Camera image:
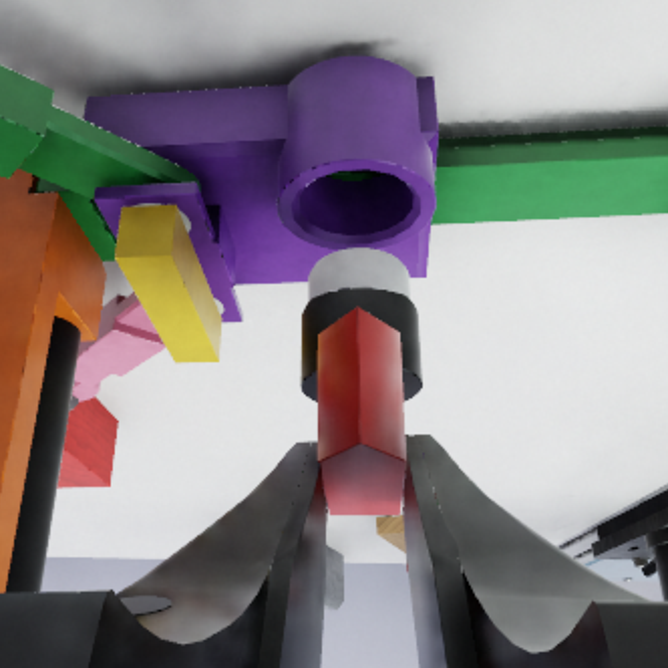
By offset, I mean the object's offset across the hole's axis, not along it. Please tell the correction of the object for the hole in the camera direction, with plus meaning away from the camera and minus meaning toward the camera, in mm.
-3.7 mm
